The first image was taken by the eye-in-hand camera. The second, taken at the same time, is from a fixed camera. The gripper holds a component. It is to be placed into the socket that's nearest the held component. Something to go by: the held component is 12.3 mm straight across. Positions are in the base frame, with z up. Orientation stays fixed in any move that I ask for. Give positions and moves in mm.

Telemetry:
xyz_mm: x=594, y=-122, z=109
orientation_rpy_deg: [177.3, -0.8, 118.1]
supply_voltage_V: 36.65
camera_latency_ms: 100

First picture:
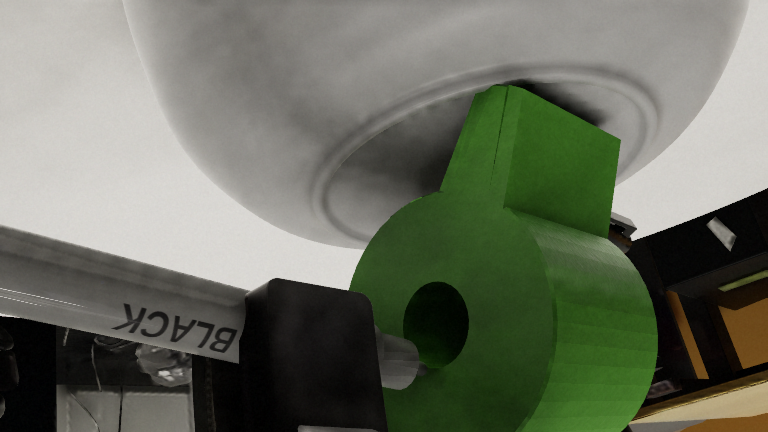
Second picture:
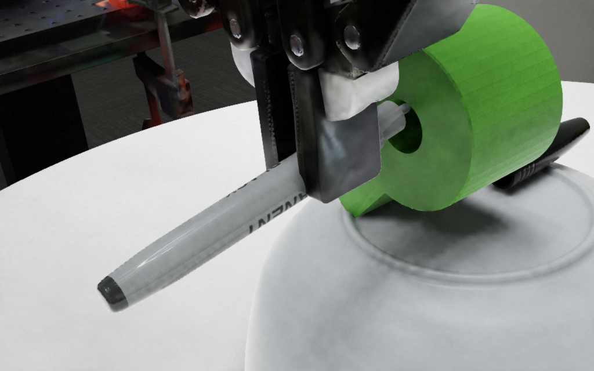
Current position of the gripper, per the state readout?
x=594, y=-122, z=109
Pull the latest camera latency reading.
100 ms
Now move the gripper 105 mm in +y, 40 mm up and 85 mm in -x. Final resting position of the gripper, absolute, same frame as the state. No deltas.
x=509, y=-17, z=149
